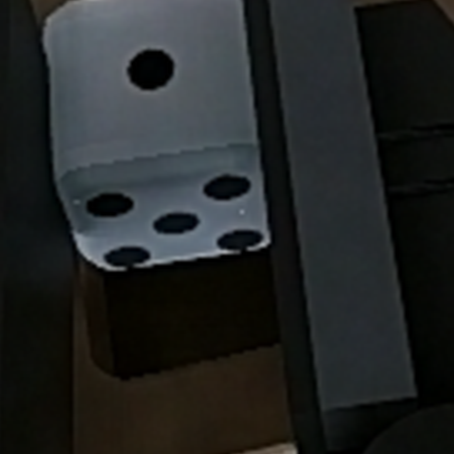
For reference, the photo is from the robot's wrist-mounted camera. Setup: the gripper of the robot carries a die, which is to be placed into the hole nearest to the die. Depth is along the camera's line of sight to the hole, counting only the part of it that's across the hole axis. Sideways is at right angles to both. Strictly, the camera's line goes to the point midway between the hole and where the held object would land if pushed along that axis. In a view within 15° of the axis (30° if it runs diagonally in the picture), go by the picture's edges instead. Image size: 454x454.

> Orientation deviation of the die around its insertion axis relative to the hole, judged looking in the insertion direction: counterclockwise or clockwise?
clockwise
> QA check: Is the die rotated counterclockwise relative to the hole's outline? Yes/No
No
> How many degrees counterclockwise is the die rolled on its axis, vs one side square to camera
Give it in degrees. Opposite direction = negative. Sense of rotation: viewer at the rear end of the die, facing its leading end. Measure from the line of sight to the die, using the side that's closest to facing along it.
-9
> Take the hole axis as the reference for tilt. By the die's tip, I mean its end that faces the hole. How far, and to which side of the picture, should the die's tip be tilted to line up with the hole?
3° to the right
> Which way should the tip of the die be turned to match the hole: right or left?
Right
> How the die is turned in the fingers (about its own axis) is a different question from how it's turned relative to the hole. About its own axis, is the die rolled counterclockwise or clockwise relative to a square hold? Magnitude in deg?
counterclockwise, 1 deg
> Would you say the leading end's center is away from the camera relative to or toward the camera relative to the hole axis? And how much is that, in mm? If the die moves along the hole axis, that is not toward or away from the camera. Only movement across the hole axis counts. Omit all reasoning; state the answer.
away, 3.0 mm
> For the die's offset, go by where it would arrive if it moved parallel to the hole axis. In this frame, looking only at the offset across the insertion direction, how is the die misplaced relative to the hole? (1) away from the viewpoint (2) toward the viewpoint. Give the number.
1
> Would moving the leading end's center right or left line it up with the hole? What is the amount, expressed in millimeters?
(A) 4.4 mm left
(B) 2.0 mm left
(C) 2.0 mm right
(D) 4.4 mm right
B
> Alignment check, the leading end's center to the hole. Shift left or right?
left
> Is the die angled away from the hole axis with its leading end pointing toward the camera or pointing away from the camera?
away
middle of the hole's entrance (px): (187, 264)
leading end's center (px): (180, 176)
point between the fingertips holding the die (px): (152, 122)
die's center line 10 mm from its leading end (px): (161, 108)
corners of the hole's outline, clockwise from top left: (71, 197), (275, 149), (312, 336), (94, 387)
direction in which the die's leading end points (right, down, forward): [0.09, 0.57, 0.82]
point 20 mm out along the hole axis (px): (126, 122)
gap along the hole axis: 6.8 mm
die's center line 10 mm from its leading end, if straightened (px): (150, 102)
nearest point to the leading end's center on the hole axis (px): (168, 219)
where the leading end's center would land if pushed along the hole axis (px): (199, 222)
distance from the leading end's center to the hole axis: 3.6 mm
